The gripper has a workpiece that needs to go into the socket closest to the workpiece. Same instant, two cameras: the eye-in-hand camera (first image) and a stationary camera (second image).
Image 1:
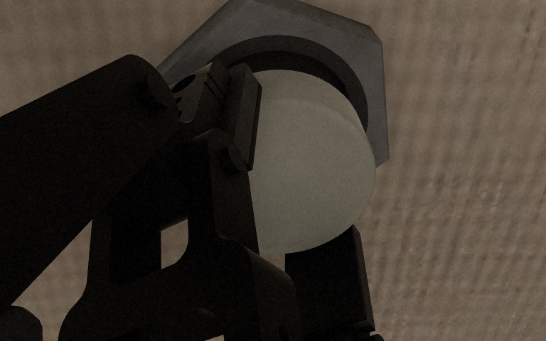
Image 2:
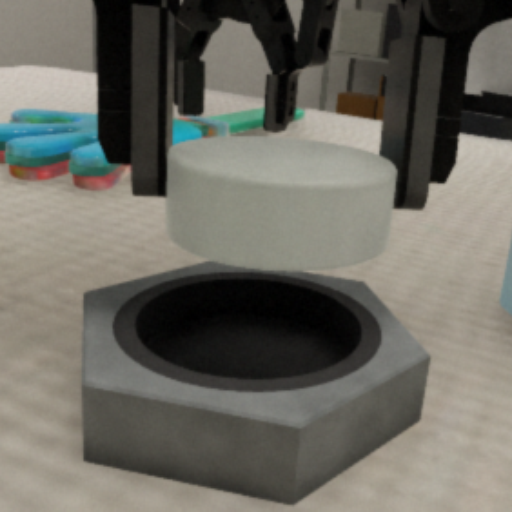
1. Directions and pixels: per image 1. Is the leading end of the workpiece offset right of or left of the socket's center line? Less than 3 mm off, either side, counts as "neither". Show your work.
Leading end at [277, 149], socket at [275, 127]
Gap along the axis ≈ 23.2 mm
Pushed straight in, it lands at [272, 114]
Its miss has a component of 1.6 px left
Scale that way ≈ 2.98 px/mm
Offset = 1.6 / 2.98 = 0.5 mm
Answer: neither
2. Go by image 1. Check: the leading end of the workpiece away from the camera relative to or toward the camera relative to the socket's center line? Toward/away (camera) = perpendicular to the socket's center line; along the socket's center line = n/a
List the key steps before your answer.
Image 1: leading end at [277, 149], socket at [275, 127]
Image 2: leading end at [279, 233], socket at [252, 321]
Let g be the gap along the axis, d the offset away from image 1's camera, and s the offset to the right in image 1
s ≈ -0.5 mm
In image 1 it looks 6.5 mm out along the axis: 0.47 g + 0.88 d = 6.5
In image 2 it looks 20.3 mm out along the axis: 0.9 g + 0.15 d - 0.42 s = 20.3
Solving: g = 23.2 mm, d = -5.0 mm
Answer: Toward
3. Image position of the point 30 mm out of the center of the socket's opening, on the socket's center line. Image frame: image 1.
[282, 176]
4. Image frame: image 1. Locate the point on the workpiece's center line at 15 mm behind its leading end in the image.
[280, 179]
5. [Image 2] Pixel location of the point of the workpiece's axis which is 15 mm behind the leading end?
[283, 169]
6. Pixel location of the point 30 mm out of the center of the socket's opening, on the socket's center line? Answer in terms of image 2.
[260, 202]
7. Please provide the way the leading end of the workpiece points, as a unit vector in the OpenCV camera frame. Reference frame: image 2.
[-0.09, 0.95, 0.31]
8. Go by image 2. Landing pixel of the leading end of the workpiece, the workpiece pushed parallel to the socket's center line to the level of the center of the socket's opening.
[272, 324]
